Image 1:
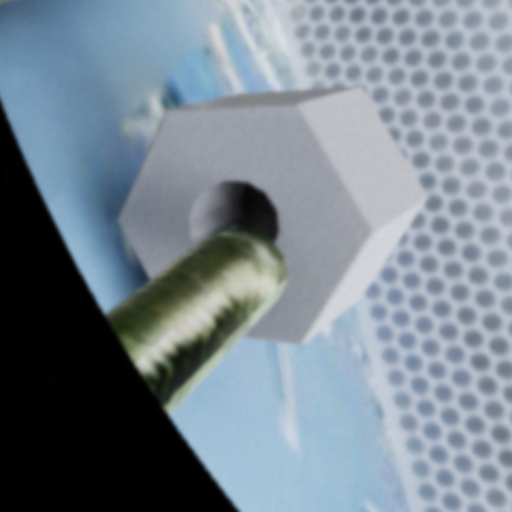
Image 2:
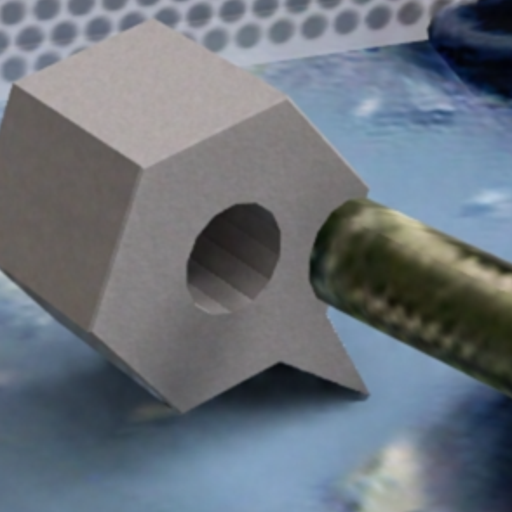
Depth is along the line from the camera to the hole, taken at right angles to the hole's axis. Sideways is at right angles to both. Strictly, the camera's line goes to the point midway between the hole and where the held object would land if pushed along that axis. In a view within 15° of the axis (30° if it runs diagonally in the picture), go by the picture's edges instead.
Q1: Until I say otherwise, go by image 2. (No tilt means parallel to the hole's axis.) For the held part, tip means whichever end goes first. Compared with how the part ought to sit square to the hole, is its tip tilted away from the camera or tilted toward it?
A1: Toward it
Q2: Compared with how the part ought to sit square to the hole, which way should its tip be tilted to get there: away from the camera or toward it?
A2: Away from the camera
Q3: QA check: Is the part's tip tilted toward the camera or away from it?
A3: The tip is tilted 3° toward the camera.
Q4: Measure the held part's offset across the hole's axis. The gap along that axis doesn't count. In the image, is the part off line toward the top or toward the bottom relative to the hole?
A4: Toward the top
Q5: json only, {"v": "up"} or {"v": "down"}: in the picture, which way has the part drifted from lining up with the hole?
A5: {"v": "up"}
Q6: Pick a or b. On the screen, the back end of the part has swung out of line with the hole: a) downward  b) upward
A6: b
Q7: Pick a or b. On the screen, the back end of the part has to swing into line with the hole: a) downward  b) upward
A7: a
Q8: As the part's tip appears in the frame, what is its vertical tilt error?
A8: Tip tilted down
